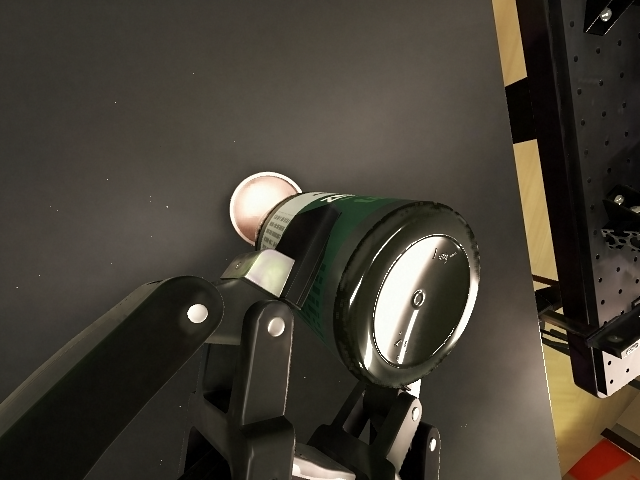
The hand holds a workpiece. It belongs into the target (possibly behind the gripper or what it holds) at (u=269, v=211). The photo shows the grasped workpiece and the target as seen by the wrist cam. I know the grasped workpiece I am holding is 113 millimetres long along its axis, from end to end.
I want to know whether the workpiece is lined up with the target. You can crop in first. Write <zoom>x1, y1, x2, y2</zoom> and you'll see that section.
<zoom>150, 60, 500, 410</zoom>
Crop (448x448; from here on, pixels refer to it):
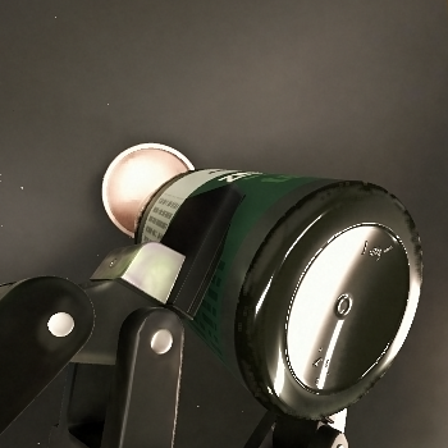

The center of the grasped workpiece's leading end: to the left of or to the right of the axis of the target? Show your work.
Leading end at [178, 226], target at [153, 193]
Gap along the axis ≈ 8.9 mm
Pushed straight in, it lands at [175, 224]
Its miss has a component of 21.7 px to the right
Scale that way ≈ 1.82 px/mm
Offset = 21.7 / 1.82 = 11.9 mm
Answer: Right

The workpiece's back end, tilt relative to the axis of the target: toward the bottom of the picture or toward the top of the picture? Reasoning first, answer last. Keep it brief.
Leading end at [178, 226]
50 mm back along its center line: [225, 249]
If it were straight, that would be at [195, 242]
The difference has a component of 8.9 px toward the bottom of the picture
At about 2.45 px/mm, that's 8.9 / 2.45 = 3.6 mm
Its back end leans asin(3.6 / 50) = 4° that way, so its leading end points toward the top of the picture
Answer: Down

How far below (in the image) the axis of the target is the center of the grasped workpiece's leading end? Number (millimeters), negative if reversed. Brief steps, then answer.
Leading end at [178, 226], target at [153, 193]
Gap along the axis ≈ 8.9 mm
Pushed straight in, it lands at [175, 224]
Its miss has a component of 31.7 px toward the bottom of the picture
Scale that way ≈ 1.8 px/mm
Offset = 31.7 / 1.8 = 17.6 mm
Answer: 17.6

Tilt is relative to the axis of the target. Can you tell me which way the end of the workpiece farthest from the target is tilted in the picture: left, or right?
Right
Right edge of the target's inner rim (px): [197, 193]
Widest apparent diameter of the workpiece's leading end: 89 px
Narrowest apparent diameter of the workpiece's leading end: 81 px
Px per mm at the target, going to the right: 1.9
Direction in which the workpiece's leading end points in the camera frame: [-0.49, -0.19, 0.85]
